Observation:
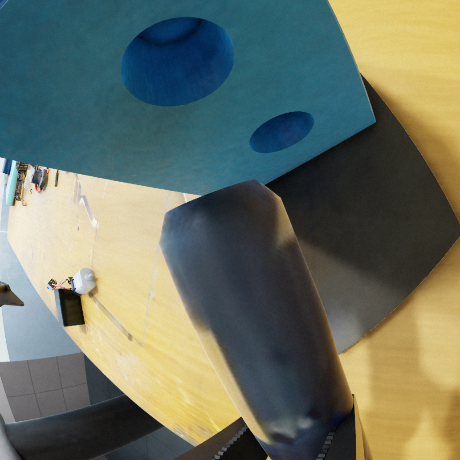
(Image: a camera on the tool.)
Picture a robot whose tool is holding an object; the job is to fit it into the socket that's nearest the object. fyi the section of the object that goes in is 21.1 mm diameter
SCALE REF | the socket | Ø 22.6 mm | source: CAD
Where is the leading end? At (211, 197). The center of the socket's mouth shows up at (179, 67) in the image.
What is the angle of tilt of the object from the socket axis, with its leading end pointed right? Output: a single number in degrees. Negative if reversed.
-5
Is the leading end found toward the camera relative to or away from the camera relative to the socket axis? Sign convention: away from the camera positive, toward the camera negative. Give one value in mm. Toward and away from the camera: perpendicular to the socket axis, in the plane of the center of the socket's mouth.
6
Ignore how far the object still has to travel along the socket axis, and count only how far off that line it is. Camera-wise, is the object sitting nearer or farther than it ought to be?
farther
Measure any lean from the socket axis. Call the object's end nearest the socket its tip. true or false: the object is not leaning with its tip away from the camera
true
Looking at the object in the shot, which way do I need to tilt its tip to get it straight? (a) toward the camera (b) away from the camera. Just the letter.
b
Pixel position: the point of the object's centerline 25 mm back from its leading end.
(266, 334)
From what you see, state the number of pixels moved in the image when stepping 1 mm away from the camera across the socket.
3.8
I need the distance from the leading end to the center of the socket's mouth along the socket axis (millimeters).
25
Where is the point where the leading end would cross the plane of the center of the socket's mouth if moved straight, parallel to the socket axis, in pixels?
(182, 87)
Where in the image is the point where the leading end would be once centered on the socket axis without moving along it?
(208, 184)
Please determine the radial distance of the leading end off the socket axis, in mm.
6
